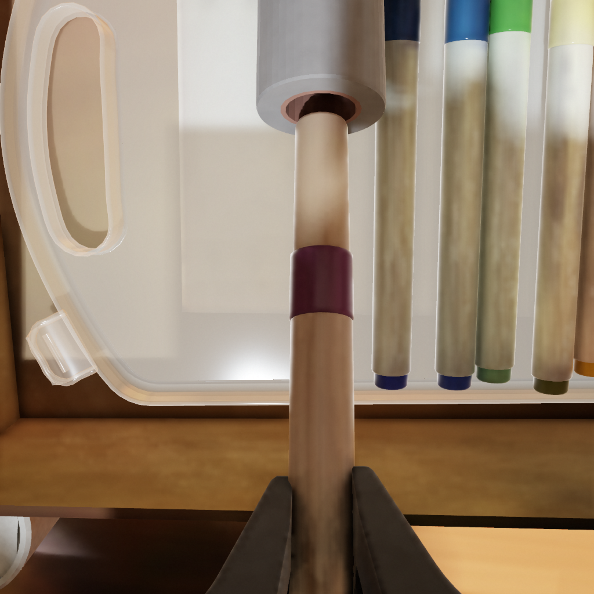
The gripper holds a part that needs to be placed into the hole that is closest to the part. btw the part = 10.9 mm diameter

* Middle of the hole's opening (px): [320, 110]
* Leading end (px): [321, 124]
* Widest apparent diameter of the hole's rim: 71 px
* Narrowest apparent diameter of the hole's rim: 33 px
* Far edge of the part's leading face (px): [321, 137]
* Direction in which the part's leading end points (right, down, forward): [0.01, -0.95, 0.30]
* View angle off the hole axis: 63°
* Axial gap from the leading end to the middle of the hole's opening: 3 mm
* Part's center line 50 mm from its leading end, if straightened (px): [322, 395]
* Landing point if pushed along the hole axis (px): [321, 108]
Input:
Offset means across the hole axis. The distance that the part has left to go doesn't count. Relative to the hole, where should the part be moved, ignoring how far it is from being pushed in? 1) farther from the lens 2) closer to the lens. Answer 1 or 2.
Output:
1
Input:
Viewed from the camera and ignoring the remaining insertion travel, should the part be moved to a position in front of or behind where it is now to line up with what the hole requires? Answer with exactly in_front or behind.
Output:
behind
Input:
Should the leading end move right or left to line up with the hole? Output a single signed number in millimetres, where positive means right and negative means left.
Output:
0
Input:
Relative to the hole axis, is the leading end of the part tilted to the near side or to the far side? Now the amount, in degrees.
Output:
Far side, 6°
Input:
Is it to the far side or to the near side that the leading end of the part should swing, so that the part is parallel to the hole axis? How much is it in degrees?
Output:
Near side, 6°
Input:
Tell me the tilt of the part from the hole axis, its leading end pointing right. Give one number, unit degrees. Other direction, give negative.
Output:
0
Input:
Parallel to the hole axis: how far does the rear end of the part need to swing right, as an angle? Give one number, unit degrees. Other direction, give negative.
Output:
0
